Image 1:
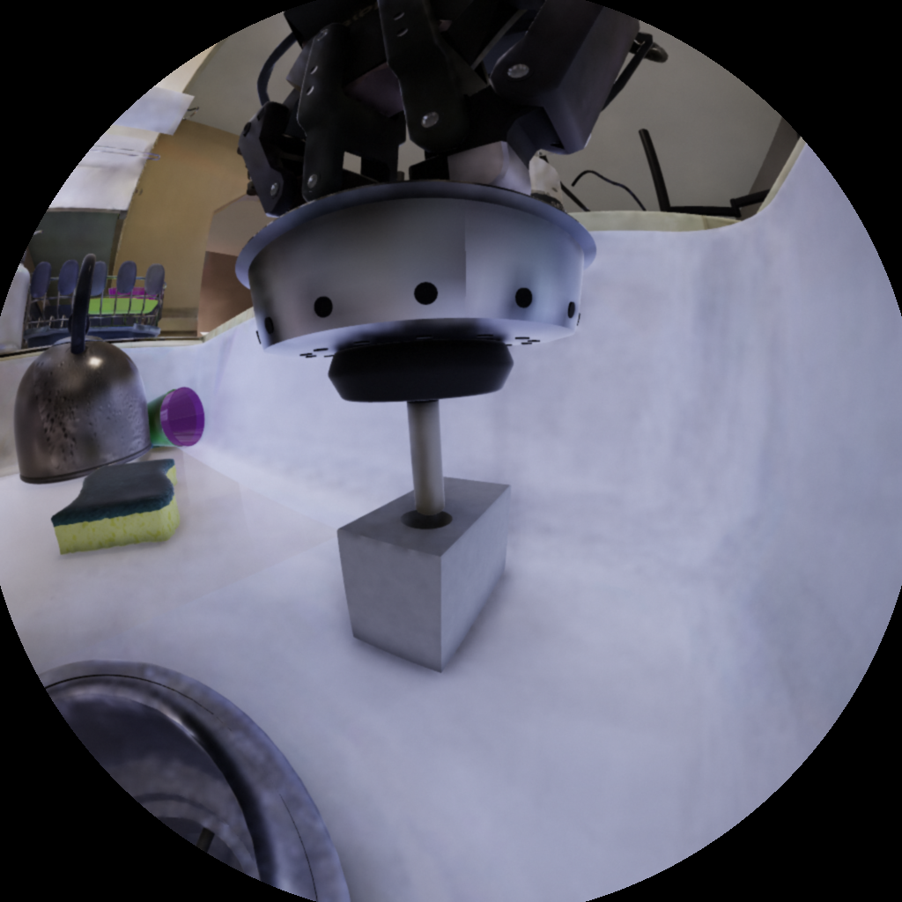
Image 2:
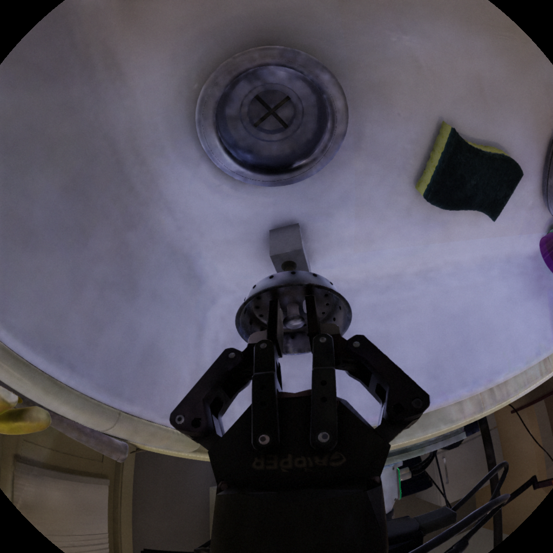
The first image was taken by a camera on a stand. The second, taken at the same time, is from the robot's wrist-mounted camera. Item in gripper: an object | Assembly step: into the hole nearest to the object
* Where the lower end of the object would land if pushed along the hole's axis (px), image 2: (289, 267)
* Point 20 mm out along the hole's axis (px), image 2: (290, 283)
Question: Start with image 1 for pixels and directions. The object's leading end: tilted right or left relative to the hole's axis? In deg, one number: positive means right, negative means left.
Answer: 4
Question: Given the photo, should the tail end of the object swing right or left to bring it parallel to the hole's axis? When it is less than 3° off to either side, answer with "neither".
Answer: Right
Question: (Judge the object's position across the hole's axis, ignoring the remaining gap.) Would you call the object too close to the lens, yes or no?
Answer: No
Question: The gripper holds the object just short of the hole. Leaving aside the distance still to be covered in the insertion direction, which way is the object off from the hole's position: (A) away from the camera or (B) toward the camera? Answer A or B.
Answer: A
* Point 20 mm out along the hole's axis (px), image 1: (425, 442)
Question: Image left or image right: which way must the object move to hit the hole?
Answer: Image left
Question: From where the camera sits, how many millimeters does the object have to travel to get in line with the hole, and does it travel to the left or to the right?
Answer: 1.1 mm, to the left
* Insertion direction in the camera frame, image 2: [-0.03, -0.74, 0.67]
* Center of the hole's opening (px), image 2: (289, 266)
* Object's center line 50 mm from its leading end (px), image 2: (293, 313)
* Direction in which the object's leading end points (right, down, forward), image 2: [-0.01, -0.66, 0.75]
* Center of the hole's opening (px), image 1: (426, 518)
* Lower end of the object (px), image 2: (289, 269)
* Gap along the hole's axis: 1.5 mm
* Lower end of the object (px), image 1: (430, 510)
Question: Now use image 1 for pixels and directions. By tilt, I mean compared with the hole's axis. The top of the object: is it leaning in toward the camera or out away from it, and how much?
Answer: In toward the camera, 5 degrees
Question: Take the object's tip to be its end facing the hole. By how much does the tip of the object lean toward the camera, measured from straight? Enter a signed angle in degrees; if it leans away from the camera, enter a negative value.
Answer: -5°
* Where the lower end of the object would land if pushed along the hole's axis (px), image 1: (430, 515)
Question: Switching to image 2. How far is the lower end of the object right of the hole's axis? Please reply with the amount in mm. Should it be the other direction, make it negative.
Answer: 0.2
